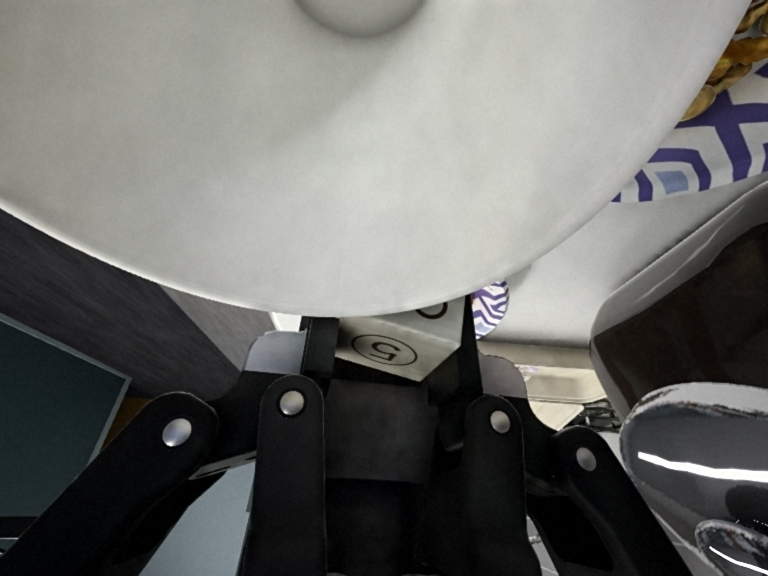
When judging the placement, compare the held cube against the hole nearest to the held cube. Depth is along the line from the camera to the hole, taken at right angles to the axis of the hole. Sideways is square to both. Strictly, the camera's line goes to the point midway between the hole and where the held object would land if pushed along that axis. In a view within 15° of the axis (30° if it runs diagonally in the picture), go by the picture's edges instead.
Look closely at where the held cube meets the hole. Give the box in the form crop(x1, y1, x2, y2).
crop(260, 210, 470, 420)
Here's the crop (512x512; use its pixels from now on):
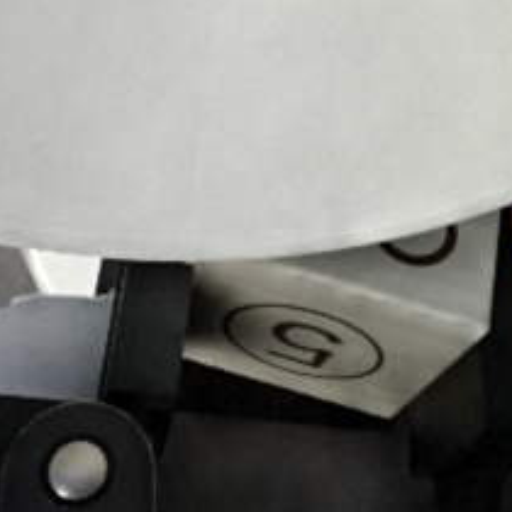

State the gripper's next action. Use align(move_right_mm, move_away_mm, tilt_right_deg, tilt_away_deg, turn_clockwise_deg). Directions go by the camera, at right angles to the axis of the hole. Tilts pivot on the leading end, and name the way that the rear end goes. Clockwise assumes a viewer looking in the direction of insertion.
align(0.3, -0.1, 0, 0, -10)

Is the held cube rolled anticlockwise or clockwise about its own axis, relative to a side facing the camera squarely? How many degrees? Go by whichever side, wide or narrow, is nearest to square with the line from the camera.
12 degrees anticlockwise

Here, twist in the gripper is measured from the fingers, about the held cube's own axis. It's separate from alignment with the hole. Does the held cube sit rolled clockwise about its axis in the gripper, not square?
yes
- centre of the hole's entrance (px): (289, 313)
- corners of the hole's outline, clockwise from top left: (193, 204), (391, 233), (395, 434), (165, 410)
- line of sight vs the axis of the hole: 25 degrees
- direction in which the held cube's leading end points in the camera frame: [-0.21, 0.51, 0.83]
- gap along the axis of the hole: 10.9 mm
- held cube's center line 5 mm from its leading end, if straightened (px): (310, 265)
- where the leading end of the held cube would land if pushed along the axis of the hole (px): (287, 311)
